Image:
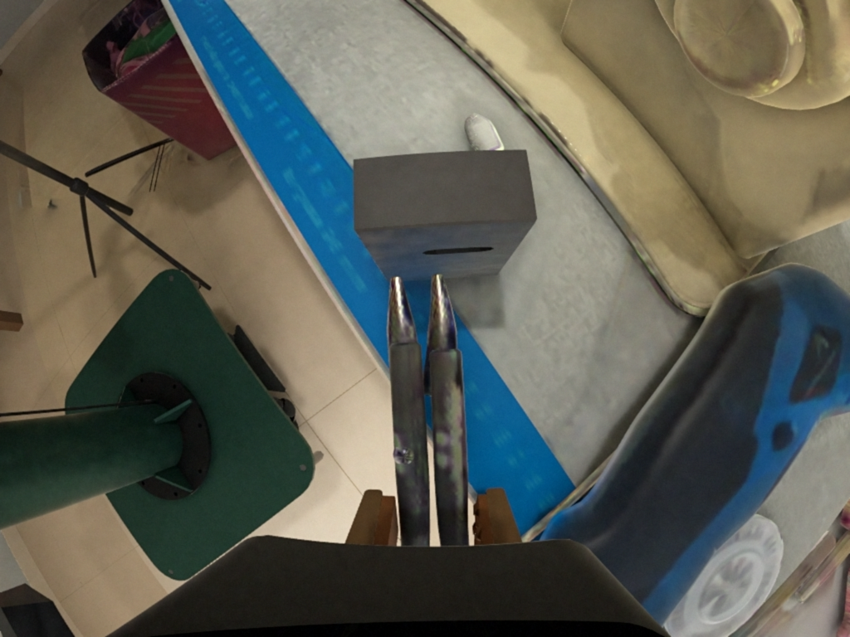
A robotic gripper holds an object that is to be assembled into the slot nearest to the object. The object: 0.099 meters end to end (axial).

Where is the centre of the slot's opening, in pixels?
[458, 250]

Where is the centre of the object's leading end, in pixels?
[416, 275]

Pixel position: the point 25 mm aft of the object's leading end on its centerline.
[422, 380]

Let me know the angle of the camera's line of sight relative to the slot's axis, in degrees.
75.1

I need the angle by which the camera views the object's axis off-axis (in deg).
78.5

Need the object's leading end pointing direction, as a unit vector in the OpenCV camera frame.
[-0.06, -0.99, 0.09]

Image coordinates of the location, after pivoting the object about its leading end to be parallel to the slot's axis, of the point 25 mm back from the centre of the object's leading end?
[423, 380]

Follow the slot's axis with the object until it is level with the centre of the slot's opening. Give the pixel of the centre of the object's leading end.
[415, 247]

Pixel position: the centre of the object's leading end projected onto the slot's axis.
[460, 276]

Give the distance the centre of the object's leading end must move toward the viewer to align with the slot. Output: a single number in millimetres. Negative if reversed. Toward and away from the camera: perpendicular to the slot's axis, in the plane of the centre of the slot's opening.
-6

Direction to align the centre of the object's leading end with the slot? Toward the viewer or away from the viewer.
Away
